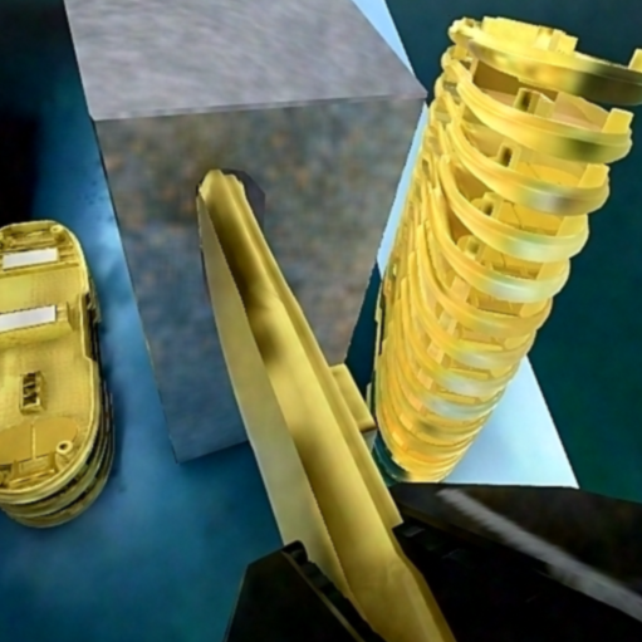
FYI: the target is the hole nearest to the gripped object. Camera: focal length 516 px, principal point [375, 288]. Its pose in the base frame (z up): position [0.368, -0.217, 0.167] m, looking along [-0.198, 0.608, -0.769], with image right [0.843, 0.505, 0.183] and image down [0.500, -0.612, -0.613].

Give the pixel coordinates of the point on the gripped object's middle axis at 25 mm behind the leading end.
[257, 324]
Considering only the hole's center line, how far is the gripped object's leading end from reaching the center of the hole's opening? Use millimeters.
1 mm
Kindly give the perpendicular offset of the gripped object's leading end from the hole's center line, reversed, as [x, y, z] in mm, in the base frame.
[1.7, 2.5, -9.7]
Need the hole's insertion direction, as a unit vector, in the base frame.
[-0.83, 0.56, 0.00]
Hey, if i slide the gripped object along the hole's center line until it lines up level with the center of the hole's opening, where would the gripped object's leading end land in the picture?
[212, 211]
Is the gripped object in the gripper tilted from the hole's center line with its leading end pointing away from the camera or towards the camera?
away
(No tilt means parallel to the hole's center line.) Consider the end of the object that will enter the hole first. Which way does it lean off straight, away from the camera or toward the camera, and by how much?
Away from the camera, 8°
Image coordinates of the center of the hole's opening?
[232, 247]
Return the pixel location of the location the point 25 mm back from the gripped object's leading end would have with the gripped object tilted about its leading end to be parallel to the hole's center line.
[260, 339]
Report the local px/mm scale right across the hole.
5.6
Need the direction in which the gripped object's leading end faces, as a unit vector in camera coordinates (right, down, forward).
[-0.42, -0.67, 0.62]
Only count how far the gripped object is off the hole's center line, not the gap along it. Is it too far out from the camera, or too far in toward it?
Too far in toward the camera, 10 mm.
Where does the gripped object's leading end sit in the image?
[214, 216]
